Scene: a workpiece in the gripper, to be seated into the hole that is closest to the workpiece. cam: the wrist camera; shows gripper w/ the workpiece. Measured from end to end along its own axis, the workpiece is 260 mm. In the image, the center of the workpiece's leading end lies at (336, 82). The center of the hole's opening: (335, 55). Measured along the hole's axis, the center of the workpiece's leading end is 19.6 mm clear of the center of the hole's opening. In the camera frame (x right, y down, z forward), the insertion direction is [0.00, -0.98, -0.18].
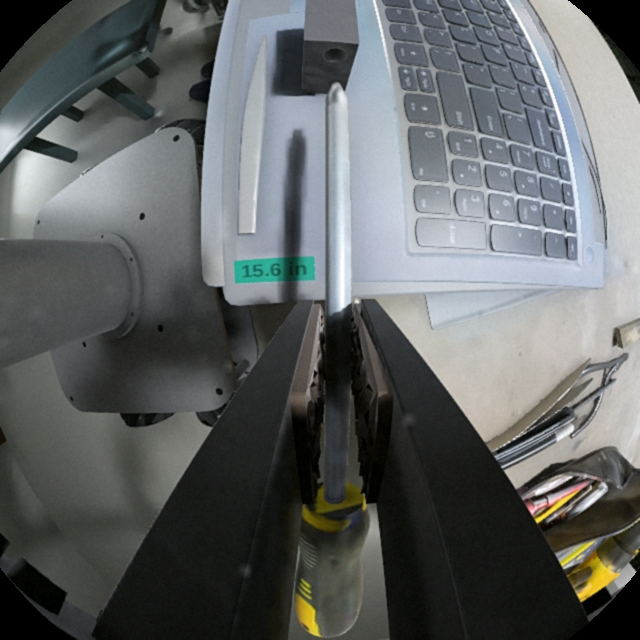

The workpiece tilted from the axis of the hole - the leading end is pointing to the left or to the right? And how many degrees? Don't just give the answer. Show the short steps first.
Leading end at (336, 82)
50 mm back along its center line: (338, 207)
If it were straight, that would be at (337, 210)
The difference has a component of 0.7 px to the right
At about 3.32 px/mm, that's 0.7 / 3.32 = 0.2 mm
Its rear end leans asin(0.2 / 50) = 0° that way
So: 0°
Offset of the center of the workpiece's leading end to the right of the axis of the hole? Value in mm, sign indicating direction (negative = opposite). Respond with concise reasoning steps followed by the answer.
Leading end at (336, 82), hole at (335, 55)
Gap along the axis ≈ 19.6 mm
Pushed straight in, it lands at (335, 48)
Its miss has a component of 0.3 px to the right
Scale that way ≈ 2.61 px/mm
Offset = 0.3 / 2.61 = 0.1 mm
So: 0.1
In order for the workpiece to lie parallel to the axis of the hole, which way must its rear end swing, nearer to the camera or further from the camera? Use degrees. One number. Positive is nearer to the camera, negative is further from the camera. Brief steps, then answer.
Leading end at (336, 82)
50 mm back along its center line: (338, 207)
If it were straight, that would be at (337, 210)
The difference has a component of 3.2 px nearer to the camera
At about 0.71 px/mm, that's 3.2 / 0.71 = 4.5 mm
Its rear end leans asin(4.5 / 50) = 5° that way, so its leading end points further from the camera
So: -5
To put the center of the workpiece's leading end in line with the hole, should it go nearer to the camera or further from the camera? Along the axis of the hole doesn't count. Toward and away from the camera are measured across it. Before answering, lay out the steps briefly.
Leading end at (336, 82), hole at (335, 55)
Gap along the axis ≈ 19.6 mm
Pushed straight in, it lands at (335, 48)
Its miss has a component of 7.3 px nearer to the camera
Scale that way ≈ 1.57 px/mm
Offset = 7.3 / 1.57 = 4.6 mm
So: further
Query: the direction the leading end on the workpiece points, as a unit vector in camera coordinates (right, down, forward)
[0.00, -1.00, -0.09]
